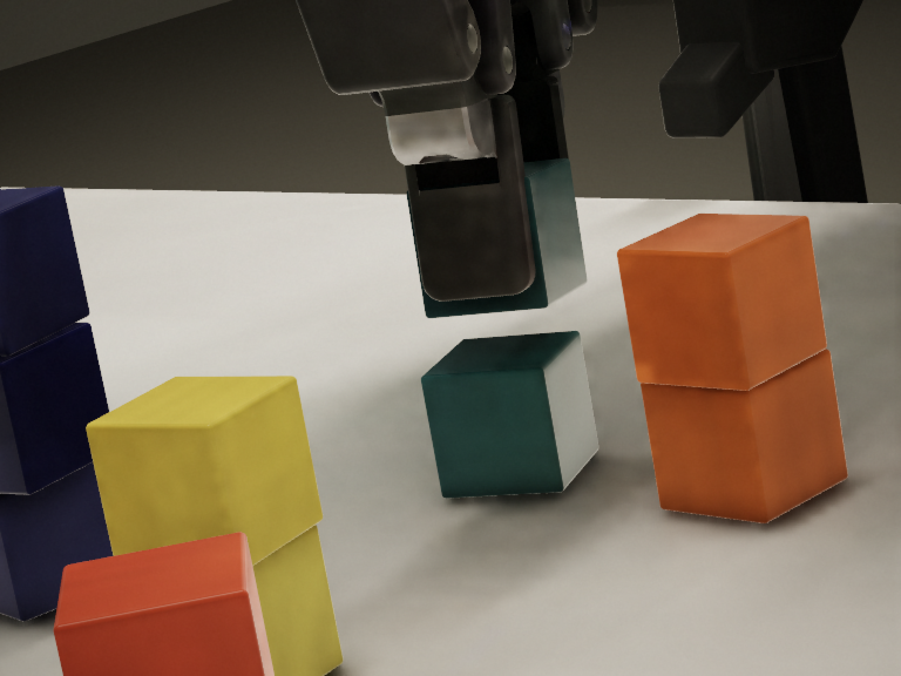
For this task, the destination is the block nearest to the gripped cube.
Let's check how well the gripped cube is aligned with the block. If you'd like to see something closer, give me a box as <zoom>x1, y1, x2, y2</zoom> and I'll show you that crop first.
<zoom>360, 170, 680, 490</zoom>
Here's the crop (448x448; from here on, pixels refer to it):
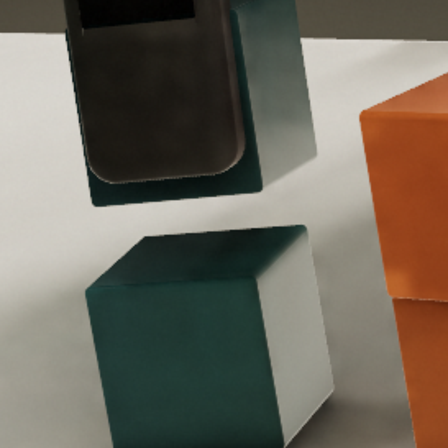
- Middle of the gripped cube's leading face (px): [206, 183]
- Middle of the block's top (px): [196, 255]
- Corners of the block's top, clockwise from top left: [80, 289], [141, 234], [309, 222], [254, 277]
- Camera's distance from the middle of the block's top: 54.6 cm

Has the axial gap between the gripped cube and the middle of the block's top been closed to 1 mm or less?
No
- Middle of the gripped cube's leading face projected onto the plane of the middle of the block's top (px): [218, 250]

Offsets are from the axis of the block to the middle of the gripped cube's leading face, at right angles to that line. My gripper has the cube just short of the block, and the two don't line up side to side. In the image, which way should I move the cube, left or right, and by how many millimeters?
Left, 3.2 mm

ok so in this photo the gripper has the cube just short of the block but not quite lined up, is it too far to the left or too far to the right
too far to the right

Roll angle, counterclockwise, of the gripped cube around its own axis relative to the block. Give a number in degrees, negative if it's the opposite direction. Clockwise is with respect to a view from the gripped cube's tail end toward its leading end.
-1

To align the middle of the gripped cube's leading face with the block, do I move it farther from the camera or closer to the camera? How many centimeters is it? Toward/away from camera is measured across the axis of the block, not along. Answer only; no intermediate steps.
Closer, 0.09 cm

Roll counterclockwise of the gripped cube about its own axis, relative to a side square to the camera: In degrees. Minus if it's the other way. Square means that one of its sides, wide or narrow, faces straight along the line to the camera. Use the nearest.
-21
